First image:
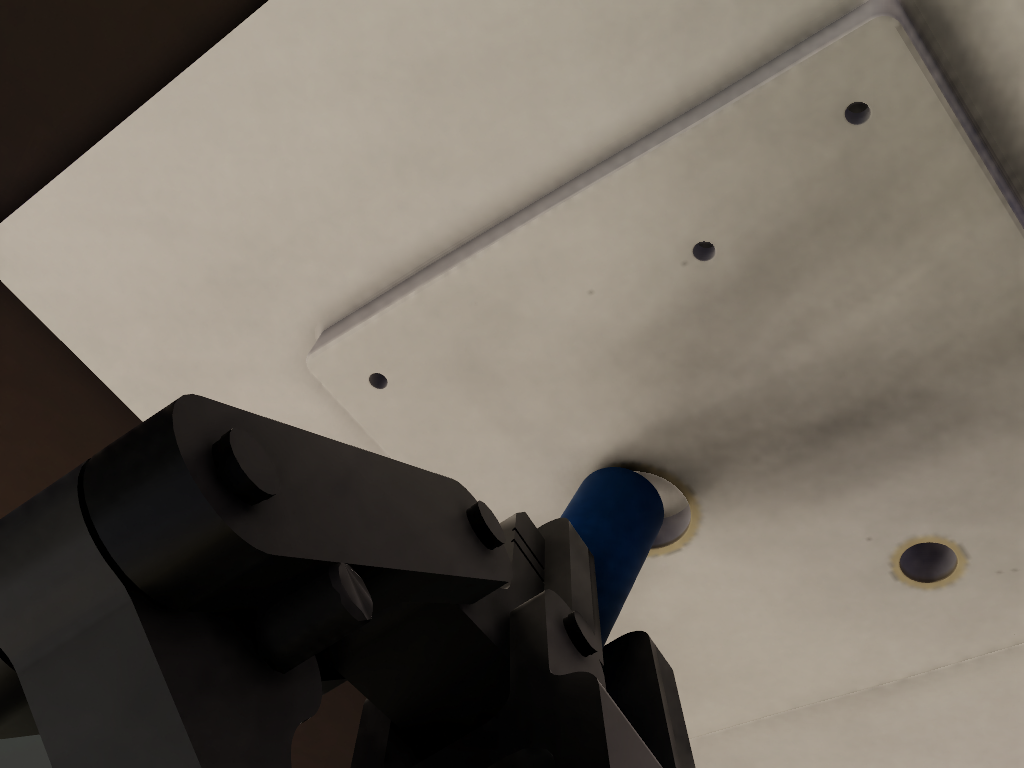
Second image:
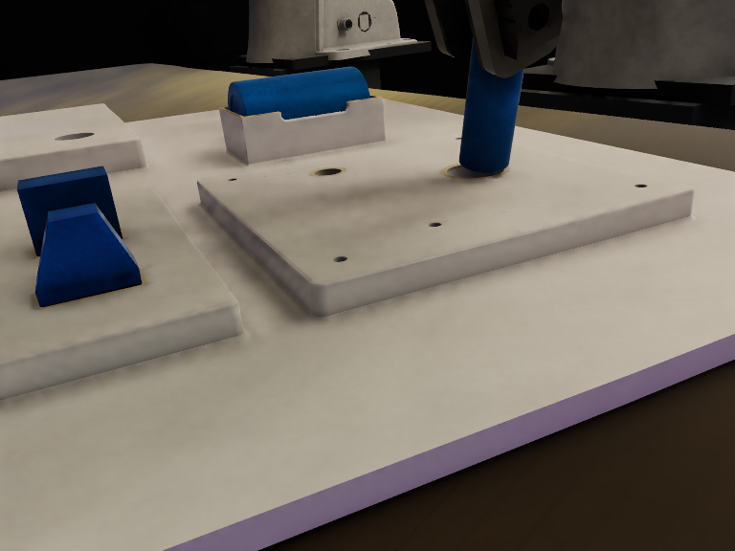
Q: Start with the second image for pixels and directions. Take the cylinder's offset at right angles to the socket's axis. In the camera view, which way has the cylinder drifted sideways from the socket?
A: To the right
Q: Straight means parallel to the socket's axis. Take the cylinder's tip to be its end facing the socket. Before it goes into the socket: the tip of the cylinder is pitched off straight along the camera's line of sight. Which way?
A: Away from the lens
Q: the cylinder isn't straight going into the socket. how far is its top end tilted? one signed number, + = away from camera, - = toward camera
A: -9.3°
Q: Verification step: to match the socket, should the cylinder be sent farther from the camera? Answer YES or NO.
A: YES
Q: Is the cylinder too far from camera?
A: No
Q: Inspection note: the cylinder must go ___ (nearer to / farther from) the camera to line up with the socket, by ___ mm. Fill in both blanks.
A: Farther from, 3.4 mm
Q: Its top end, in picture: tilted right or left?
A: right
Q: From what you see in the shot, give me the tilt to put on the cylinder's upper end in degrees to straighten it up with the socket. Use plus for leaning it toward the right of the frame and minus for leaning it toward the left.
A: -7.3°
